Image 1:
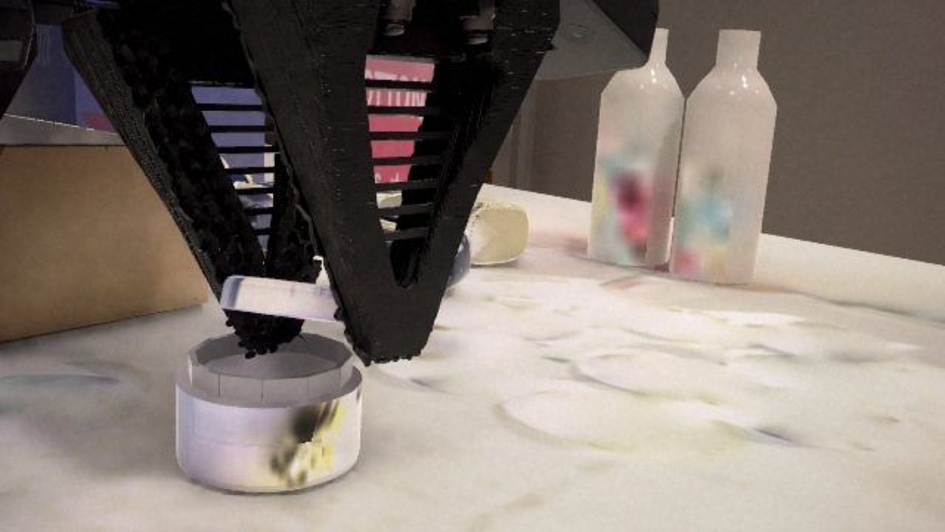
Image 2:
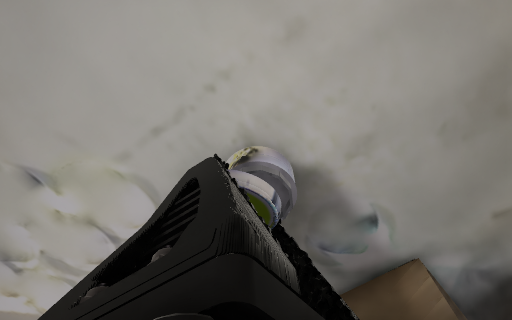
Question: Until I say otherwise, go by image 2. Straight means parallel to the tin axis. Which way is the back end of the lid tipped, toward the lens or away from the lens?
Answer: Away from the lens
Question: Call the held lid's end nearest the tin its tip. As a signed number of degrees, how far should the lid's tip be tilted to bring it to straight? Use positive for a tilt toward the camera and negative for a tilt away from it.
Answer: -16°
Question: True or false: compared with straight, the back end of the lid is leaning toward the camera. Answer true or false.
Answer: false
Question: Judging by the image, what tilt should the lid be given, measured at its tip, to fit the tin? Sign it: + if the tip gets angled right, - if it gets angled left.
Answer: -6°
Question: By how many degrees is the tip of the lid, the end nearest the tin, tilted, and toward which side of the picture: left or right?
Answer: 6° to the right
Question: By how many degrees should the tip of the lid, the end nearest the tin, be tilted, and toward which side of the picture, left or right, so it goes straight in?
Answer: 6° to the left
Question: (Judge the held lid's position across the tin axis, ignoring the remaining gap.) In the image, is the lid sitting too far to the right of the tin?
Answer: No
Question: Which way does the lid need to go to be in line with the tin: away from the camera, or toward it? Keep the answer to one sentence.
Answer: It needs to go away from the camera.
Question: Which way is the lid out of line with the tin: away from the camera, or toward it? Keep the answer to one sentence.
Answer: It is out of line toward the camera.
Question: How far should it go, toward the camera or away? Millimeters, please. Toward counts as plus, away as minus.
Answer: -5.9 mm
